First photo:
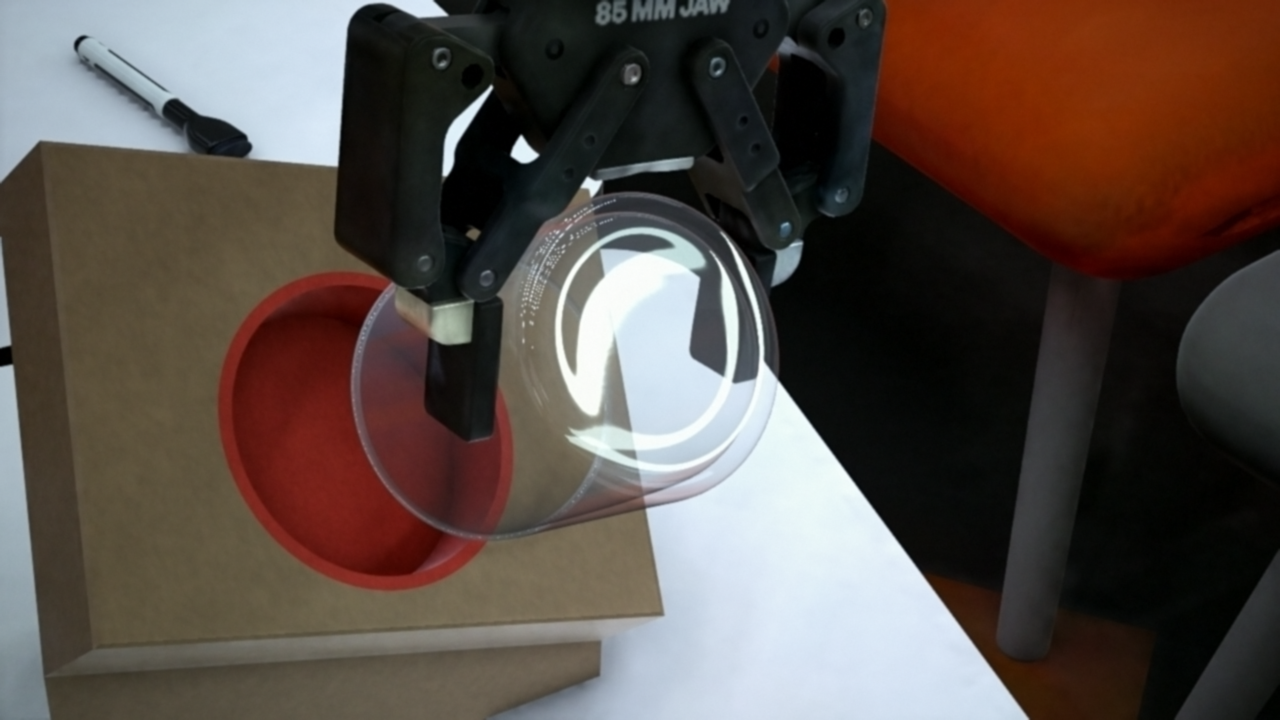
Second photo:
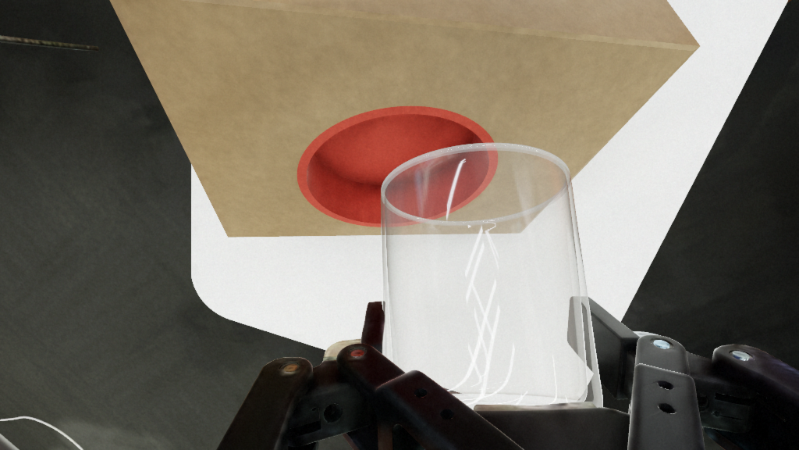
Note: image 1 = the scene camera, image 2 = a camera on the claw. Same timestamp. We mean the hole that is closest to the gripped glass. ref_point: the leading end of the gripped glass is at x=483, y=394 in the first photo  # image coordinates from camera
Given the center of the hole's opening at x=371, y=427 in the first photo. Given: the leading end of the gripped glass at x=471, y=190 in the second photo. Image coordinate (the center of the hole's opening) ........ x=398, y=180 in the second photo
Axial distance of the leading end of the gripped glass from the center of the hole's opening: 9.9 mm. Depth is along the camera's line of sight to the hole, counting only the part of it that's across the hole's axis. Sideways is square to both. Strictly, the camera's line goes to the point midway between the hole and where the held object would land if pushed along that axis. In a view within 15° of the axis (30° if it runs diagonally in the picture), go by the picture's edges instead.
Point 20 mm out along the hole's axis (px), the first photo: x=408, y=405
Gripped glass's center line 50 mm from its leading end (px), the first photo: x=576, y=367
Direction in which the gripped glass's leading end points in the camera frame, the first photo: [-0.54, 0.15, 0.83]
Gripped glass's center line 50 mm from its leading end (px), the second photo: x=480, y=303
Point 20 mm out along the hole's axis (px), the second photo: x=403, y=218
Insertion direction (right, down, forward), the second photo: [-0.10, -0.88, 0.47]
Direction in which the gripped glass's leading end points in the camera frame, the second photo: [-0.01, -0.94, 0.33]
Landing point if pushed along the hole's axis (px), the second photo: x=467, y=172
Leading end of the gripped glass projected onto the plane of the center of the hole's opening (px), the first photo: x=465, y=405
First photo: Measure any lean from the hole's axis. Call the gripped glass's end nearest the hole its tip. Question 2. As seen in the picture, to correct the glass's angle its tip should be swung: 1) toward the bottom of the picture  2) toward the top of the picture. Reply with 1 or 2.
1
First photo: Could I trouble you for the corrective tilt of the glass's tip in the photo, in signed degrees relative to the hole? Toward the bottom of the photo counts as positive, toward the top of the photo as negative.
+7°
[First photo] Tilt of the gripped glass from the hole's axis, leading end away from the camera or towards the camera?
Away
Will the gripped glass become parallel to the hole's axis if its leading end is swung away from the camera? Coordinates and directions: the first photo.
No
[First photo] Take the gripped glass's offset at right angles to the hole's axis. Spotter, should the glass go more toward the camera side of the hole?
Yes
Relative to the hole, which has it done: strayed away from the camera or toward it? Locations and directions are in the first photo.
away
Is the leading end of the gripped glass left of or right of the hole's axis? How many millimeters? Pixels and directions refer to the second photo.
Right, 31.5 mm
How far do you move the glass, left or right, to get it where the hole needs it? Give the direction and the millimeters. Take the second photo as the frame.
31.5 mm left
